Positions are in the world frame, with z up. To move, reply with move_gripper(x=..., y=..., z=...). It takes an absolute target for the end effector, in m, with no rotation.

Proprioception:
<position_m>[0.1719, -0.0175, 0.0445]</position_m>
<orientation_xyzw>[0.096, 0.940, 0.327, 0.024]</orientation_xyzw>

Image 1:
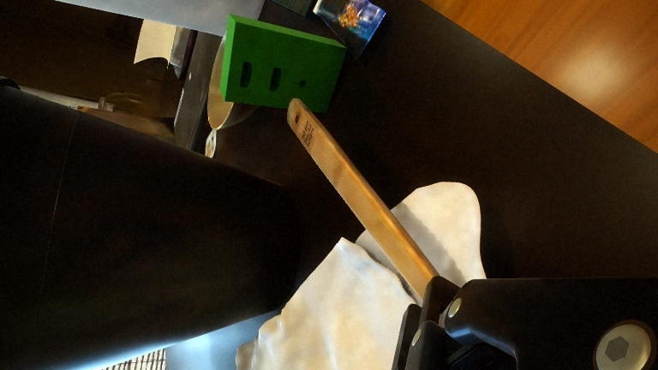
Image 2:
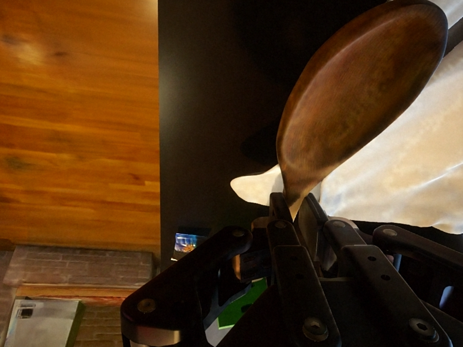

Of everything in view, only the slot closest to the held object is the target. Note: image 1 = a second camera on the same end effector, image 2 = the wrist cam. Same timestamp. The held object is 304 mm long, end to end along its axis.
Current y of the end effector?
-0.0175
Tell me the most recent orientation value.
[0.096, 0.940, 0.327, 0.024]
